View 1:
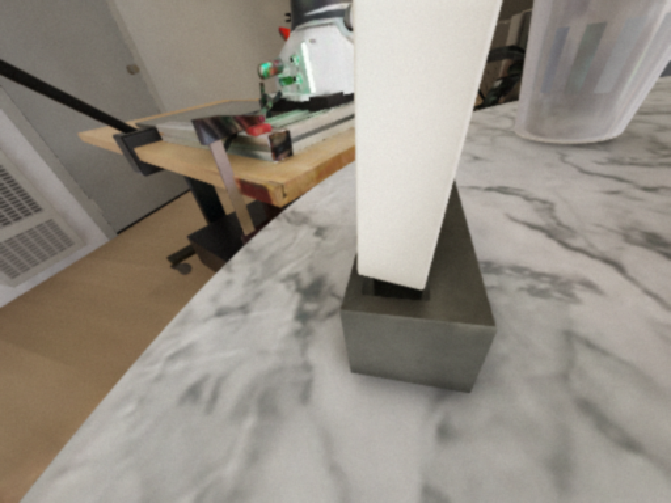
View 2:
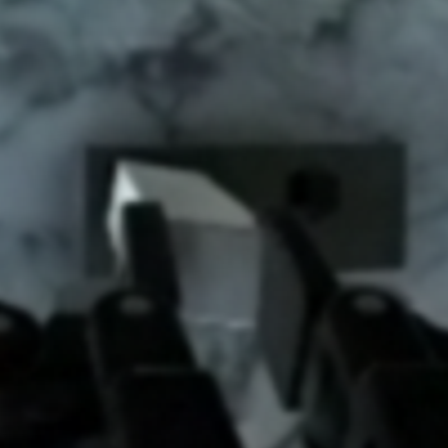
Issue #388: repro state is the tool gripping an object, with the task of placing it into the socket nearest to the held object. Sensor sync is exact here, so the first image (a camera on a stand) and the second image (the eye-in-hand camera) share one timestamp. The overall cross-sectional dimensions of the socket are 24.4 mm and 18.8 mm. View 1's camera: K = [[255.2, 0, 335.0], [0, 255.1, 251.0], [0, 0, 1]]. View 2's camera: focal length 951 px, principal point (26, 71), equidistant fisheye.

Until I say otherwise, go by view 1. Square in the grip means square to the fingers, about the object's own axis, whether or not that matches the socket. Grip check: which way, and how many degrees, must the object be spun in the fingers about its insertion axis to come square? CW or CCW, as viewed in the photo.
CCW 7°

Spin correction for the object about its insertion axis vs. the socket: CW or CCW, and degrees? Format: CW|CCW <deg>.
CCW 9

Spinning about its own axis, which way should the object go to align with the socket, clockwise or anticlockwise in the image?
It should go anticlockwise.

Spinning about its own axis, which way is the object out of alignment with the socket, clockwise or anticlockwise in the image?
It's out clockwise.

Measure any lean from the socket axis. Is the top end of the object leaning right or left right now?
Right

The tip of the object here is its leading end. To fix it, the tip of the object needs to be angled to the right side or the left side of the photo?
It needs to be angled to the right side.

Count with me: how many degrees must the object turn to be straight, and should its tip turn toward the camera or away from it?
6 degrees, toward the camera.
